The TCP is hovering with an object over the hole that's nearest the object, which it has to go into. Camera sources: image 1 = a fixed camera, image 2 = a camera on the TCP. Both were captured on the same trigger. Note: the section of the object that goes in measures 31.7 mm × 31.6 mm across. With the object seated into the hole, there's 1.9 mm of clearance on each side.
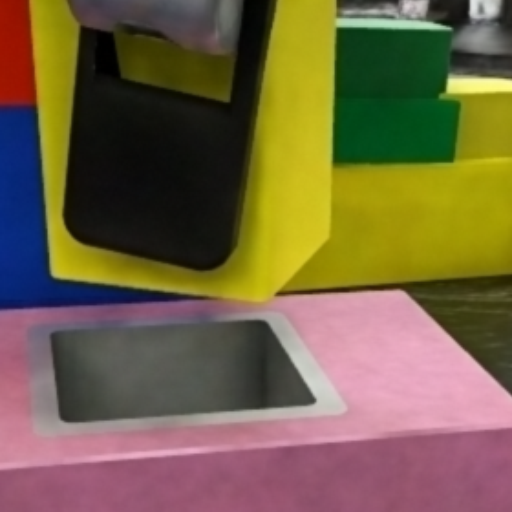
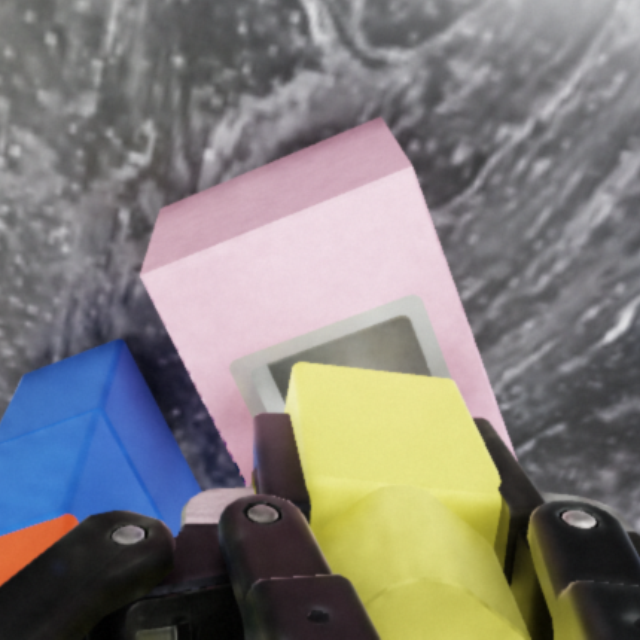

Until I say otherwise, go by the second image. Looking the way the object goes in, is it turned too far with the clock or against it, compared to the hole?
With it
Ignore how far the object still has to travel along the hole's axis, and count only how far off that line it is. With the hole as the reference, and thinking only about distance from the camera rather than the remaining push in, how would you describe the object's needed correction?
Further from the camera
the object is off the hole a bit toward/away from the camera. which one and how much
toward, 3.5 mm
